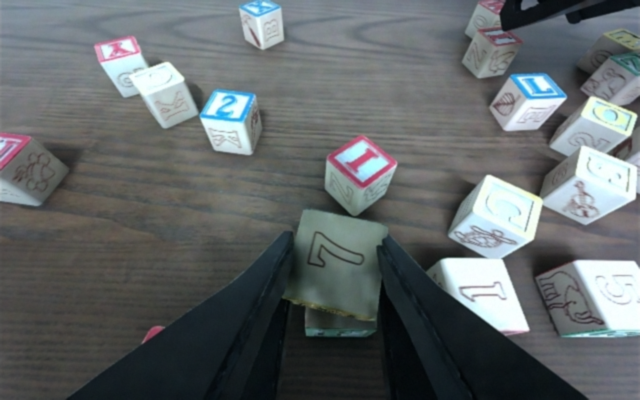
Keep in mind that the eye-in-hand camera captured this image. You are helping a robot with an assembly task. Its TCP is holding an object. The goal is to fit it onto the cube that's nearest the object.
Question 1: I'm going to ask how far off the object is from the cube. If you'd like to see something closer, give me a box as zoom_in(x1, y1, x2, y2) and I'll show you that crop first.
zoom_in(260, 200, 410, 350)
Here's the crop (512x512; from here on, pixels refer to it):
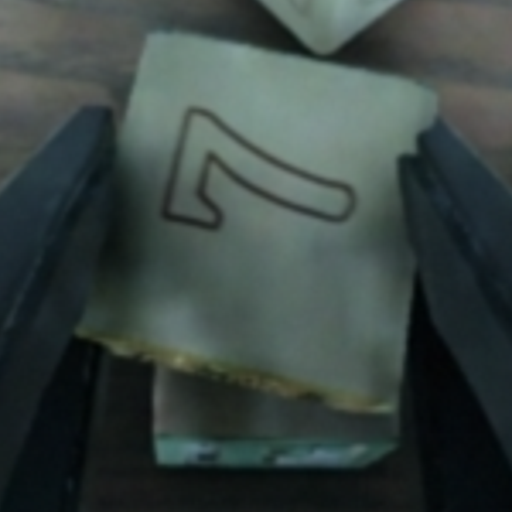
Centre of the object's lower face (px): [251, 251]
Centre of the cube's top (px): [276, 307]
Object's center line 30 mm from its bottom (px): [263, 200]
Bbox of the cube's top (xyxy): [156, 190, 404, 443]
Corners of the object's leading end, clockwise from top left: [165, 112], [388, 160], [350, 412], [104, 351]
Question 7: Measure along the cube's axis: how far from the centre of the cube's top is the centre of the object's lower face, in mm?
Can't tell exactly when looking along the axis: about 0 to 8 mm. A look from the side would help.
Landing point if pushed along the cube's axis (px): [249, 261]
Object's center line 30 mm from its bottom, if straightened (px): [274, 157]
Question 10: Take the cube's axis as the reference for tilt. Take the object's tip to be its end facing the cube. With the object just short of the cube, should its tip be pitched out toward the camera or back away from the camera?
Out toward the camera
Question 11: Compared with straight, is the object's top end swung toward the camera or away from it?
The top end is swung toward the camera.
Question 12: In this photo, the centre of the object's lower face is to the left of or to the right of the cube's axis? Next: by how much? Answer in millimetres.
Left, 4.9 mm
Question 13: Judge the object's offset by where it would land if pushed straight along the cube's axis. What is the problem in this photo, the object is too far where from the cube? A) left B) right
A
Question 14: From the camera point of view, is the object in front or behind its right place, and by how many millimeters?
Behind, 4.4 mm
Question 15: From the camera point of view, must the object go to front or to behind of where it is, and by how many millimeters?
To front, 4.4 mm
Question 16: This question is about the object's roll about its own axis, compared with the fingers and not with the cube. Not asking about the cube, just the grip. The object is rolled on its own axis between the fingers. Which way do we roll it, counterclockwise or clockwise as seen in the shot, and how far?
Counterclockwise, 10.8°
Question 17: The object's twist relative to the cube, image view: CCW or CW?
CW
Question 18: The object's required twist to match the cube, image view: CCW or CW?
CCW
